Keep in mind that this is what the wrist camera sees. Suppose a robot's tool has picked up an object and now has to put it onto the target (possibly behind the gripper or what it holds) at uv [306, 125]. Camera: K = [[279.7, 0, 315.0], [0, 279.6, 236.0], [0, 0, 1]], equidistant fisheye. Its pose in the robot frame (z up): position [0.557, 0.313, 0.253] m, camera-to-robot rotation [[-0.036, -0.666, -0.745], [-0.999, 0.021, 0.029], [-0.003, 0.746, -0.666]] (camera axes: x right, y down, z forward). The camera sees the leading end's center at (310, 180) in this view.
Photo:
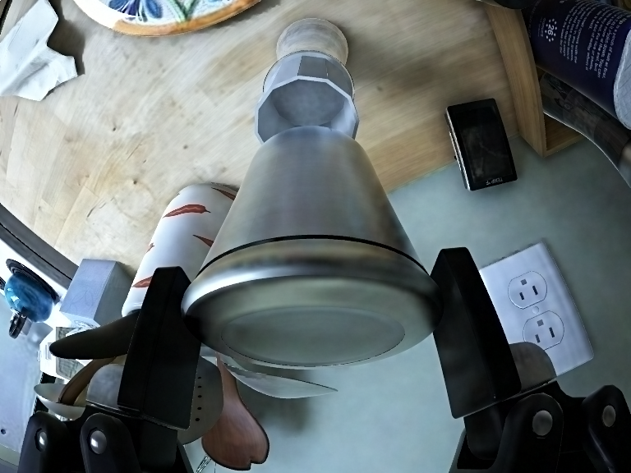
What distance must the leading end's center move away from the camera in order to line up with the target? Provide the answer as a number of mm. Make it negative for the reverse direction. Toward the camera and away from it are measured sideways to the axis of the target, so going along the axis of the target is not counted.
-15.5

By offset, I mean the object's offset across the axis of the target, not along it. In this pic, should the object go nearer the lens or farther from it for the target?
Nearer

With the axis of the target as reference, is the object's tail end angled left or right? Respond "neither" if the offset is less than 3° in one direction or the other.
neither

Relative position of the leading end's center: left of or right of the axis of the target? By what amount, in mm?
Right, 2.8 mm

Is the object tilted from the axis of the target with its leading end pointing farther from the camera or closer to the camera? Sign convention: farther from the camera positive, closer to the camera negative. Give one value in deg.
-1

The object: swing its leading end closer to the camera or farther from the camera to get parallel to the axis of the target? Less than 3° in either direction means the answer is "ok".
ok

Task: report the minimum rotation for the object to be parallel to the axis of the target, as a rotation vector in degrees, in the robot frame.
[-1, 2, 0]

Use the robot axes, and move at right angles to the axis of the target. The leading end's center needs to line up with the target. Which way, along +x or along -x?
+x

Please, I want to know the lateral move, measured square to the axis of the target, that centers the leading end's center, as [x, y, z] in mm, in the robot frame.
[15.7, 1.5, 0.0]

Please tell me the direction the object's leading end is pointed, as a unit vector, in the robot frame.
[0.03, 0.02, -1.00]
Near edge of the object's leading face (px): (314, 125)
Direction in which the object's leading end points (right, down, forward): [-0.02, -0.76, 0.65]
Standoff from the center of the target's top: 16.2 mm
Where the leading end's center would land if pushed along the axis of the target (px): (311, 158)
